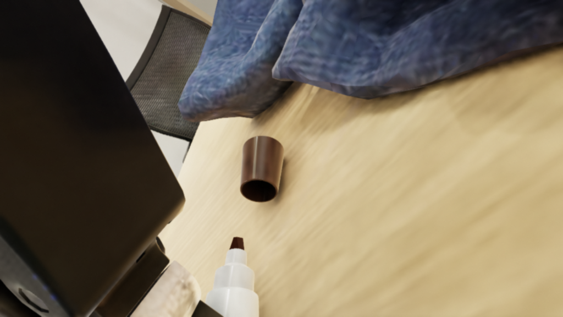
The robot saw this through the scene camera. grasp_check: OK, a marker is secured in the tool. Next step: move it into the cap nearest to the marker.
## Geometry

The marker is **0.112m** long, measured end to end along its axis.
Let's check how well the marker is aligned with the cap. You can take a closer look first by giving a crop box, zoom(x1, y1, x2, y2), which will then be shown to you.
zoom(170, 107, 380, 317)
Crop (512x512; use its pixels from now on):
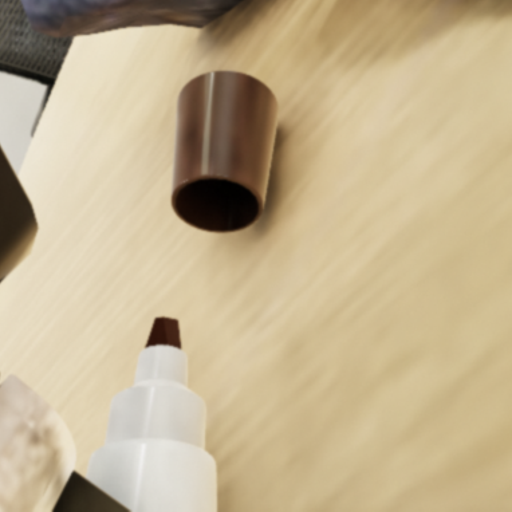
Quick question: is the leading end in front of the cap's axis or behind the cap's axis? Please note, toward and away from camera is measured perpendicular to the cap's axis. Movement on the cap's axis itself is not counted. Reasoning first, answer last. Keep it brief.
Leading end at (169, 314), cap at (217, 205)
Gap along the axis ≈ 22.5 mm
Pushed straight in, it lands at (187, 192)
Its miss has a component of 9.4 px toward the viewer
Scale that way ≈ 3.81 px/mm
Offset = 9.4 / 3.81 = 2.5 mm
Answer: in front
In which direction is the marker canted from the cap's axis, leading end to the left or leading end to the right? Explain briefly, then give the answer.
Leading end at (169, 314)
20 mm back along its center line: (155, 457)
If it were straight, that would be at (148, 455)
The difference has a component of 7.4 px to the right
At about 8.0 px/mm, that's 7.4 / 8.0 = 0.9 mm
Its rear end leans asin(0.9 / 20) = 3° that way, so its leading end points to the left
Answer: left
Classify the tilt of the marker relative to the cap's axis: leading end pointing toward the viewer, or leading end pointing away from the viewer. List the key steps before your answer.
If it were straight, the marker would be seen about 60° from end-on
It's seen about 62° from end-on
Its rear end leans 62 - 60 = 2° away from the viewer, so its leading end points toward the viewer
Answer: toward
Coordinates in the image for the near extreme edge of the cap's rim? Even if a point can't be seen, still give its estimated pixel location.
(221, 178)
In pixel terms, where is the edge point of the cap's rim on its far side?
(213, 230)
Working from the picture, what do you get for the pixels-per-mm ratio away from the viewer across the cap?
3.8
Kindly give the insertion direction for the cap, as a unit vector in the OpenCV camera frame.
[0.04, -0.72, 0.70]
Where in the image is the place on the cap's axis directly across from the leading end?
(203, 327)
